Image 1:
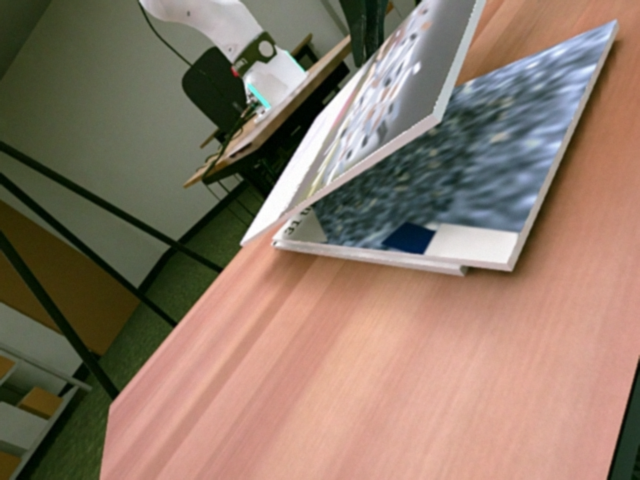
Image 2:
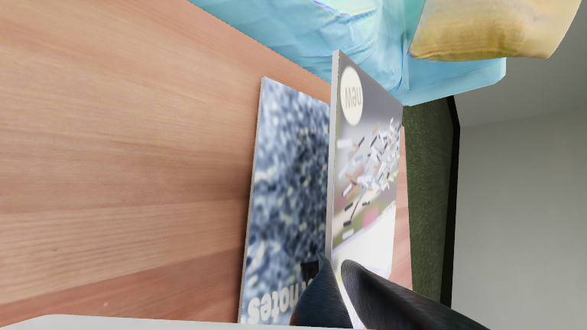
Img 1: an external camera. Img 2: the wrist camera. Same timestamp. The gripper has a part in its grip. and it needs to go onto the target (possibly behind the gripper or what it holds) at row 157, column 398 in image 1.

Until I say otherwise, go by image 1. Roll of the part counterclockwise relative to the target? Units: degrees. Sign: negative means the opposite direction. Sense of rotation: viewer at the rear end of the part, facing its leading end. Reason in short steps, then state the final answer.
Across its leading end, its midline runs from (292, 217) to (383, 51)
Matched to the target, that would run from (284, 221) to (394, 39)
So it's rolled about 10° counterclockwise
Final answer: 10
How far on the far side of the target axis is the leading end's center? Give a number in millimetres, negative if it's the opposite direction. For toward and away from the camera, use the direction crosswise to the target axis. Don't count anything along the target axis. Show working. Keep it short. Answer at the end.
Image 1: leading end at (344, 122), target at (398, 157)
Image 2: leading end at (371, 208), target at (321, 200)
Let g be the gap along the axis, d the offset away from image 1's camera, and s the offset to the right in image 1
s ≈ -18.4 mm
In image 1 it looks 50.3 mm out along the axis: 0.93 g + 0.36 d + 0.01 s = 50.3
In image 2 it looks 3.5 mm across the axis (down is positive): 0.84 d - 0.55 s = 3.5
Solving: g = 57.3 mm, d = -7.9 mm
Final answer: -7.9
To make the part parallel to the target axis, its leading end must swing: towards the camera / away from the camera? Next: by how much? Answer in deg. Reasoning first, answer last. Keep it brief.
If it were straight, the part would be seen about 79° from end-on
It's seen about 80° from end-on
Its rear end leans 80 - 79 = 1° away from the camera, so its leading end points towards the camera
Final answer: Away, 1 degree
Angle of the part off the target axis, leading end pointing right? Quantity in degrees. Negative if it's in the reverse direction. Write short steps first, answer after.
Leading end at (344, 122)
10 mm back along its center line: (335, 114)
If it were straight, that would be at (337, 112)
The difference has a component of 2.4 px left
At about 1.27 px/mm, that's 2.4 / 1.27 = 1.9 mm
Its rear end leans asin(1.9 / 10) = 11° that way, so its leading end points right
Final answer: 11
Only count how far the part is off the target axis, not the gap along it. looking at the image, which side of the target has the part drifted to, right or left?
left
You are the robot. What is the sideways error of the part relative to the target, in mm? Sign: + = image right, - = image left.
-18.4 mm
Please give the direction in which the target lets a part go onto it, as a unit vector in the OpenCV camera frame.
[0.65, 0.65, 0.40]
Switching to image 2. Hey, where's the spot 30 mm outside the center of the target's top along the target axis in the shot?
(340, 202)
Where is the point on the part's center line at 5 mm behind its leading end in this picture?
(376, 209)
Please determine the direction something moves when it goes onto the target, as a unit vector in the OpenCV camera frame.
[-0.66, 0.06, 0.74]
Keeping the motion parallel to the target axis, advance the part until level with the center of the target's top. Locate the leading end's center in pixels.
(330, 203)
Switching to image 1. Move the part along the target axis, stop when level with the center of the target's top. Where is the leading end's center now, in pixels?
(383, 172)
